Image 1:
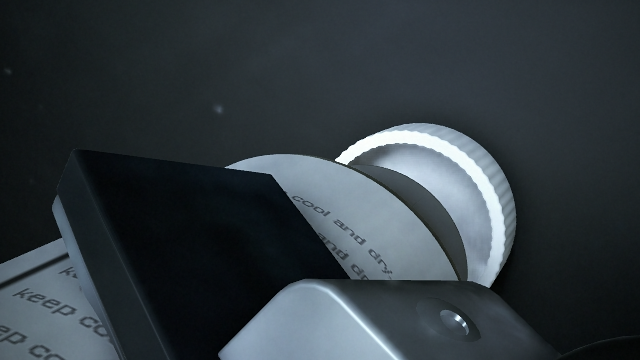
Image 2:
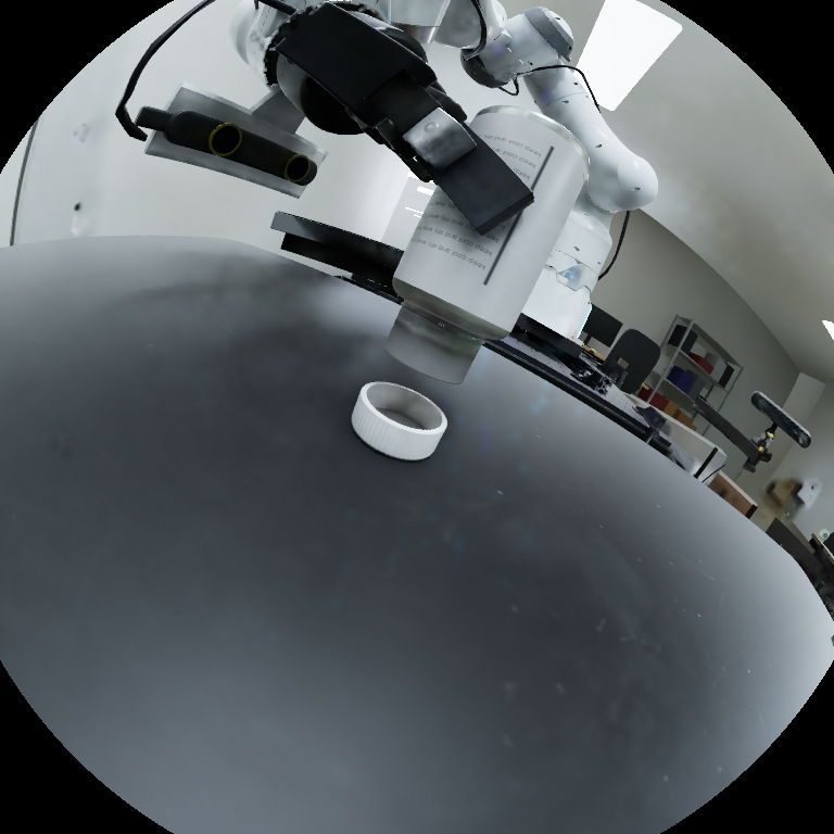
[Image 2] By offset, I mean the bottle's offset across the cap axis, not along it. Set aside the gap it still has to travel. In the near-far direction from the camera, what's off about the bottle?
It's too far from the camera.
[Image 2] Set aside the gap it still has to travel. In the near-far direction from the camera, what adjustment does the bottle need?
Move it nearer the camera.
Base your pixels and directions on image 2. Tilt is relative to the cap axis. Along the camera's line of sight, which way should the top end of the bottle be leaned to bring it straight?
Toward the camera
